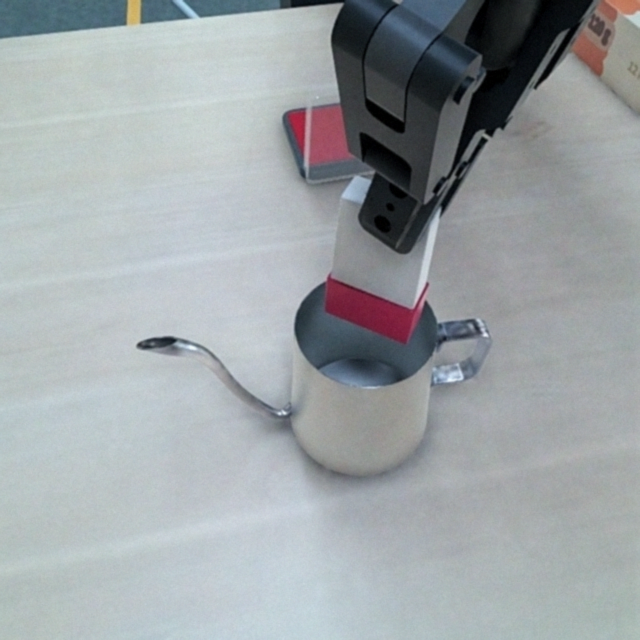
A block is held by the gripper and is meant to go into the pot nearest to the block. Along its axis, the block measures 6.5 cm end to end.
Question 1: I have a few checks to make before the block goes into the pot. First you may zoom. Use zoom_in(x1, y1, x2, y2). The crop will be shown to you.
zoom_in(230, 190, 500, 460)
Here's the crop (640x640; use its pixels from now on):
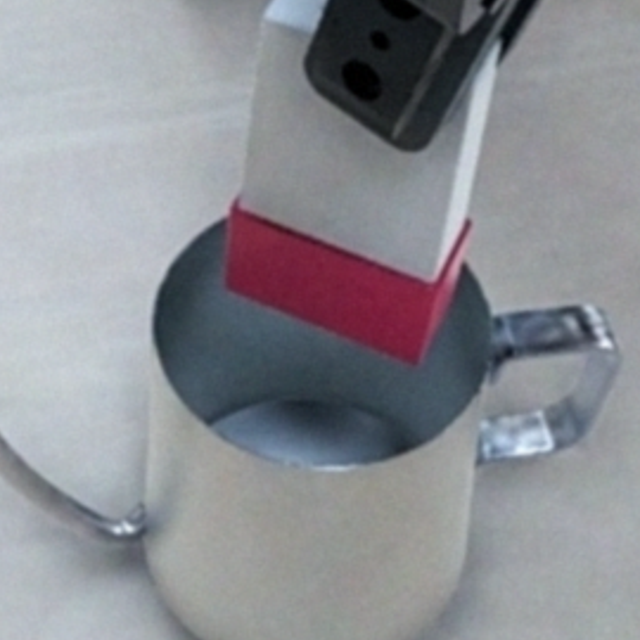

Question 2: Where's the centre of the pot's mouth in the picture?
[322, 322]

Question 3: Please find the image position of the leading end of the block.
[337, 293]

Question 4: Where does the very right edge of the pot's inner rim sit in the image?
[491, 339]

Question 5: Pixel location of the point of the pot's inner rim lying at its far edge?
[334, 198]

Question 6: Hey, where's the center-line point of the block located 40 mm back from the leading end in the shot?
[362, 142]

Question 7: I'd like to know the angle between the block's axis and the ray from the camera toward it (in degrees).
38°

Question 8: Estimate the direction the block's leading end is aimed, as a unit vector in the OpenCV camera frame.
[-0.03, 0.60, 0.80]

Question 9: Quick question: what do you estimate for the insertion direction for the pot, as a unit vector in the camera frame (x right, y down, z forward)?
[0.01, 0.61, 0.79]

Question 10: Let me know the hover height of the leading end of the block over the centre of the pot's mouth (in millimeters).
5.4 mm

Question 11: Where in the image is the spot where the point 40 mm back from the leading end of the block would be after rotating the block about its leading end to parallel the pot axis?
[353, 139]

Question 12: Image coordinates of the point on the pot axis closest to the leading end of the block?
[323, 305]

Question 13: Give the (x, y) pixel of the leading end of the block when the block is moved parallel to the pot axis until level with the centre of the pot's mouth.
[335, 311]

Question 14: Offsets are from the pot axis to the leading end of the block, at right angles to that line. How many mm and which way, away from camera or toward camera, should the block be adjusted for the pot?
3.0 mm toward the camera.

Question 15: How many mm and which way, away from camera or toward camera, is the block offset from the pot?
3.0 mm away from the camera.

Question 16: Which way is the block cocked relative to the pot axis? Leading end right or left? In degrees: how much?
Left, 2°

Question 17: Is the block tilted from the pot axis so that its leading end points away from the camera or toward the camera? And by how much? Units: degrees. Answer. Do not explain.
Away, 1°

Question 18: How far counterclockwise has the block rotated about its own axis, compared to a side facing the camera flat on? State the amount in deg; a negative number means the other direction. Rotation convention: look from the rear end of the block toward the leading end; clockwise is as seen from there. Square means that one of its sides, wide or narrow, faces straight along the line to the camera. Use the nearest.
-16

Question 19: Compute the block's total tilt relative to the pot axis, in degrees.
2°
